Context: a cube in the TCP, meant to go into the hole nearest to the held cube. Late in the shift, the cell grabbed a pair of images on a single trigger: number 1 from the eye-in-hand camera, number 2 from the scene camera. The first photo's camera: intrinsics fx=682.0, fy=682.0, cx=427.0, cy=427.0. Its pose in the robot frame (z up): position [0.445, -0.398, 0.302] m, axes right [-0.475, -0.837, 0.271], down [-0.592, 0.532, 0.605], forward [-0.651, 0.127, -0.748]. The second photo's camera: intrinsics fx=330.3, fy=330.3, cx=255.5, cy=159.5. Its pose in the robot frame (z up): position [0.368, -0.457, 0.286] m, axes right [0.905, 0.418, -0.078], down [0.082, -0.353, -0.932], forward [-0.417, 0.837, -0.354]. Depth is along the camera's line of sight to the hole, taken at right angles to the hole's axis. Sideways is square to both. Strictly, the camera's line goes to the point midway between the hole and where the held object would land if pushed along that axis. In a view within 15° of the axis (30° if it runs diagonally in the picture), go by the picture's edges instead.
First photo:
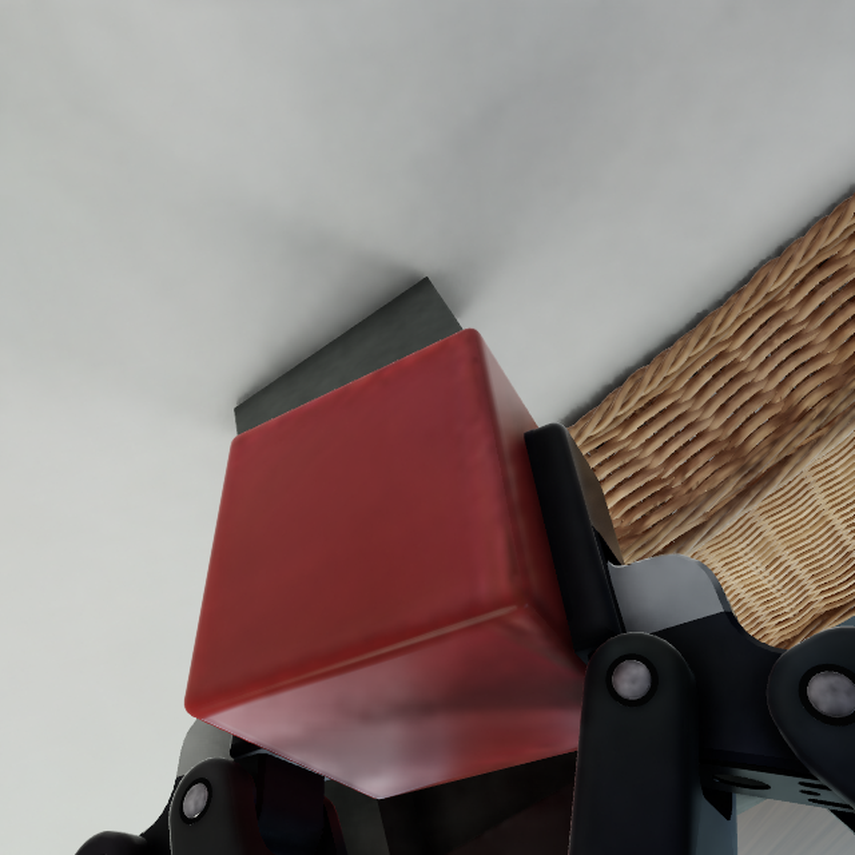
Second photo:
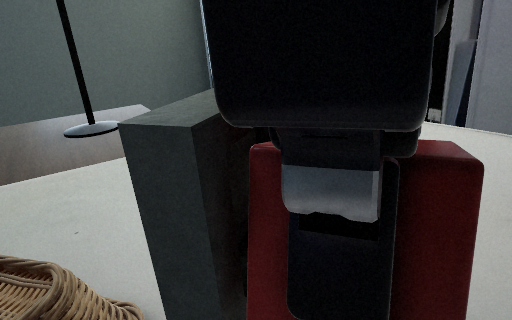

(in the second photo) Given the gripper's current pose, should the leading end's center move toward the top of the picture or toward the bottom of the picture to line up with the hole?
up

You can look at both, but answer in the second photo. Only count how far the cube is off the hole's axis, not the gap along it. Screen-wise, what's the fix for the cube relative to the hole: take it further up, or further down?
Take it further up on the screen.

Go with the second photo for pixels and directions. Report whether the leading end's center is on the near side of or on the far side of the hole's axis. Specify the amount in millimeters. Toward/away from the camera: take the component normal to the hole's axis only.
near side, 5.4 mm

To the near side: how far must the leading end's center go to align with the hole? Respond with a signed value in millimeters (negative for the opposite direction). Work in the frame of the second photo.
-5.4

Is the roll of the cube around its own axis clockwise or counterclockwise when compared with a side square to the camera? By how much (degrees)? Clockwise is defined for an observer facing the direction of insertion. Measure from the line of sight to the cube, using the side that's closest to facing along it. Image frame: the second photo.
counterclockwise, 19 degrees

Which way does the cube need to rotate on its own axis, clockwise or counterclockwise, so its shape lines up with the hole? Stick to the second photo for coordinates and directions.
counterclockwise
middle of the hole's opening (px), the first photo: [469, 679]
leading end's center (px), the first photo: [484, 632]
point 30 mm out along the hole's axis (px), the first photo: [391, 616]
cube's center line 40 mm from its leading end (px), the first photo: [374, 528]
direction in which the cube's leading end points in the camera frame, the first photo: [0.47, 0.59, 0.65]
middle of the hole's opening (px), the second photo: [269, 192]
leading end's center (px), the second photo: [280, 214]
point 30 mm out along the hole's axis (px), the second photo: [358, 204]
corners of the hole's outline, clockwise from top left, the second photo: [225, 149], [289, 104], [295, 217], [244, 300]
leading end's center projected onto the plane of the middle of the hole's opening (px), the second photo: [260, 211]
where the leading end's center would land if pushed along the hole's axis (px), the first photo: [498, 646]
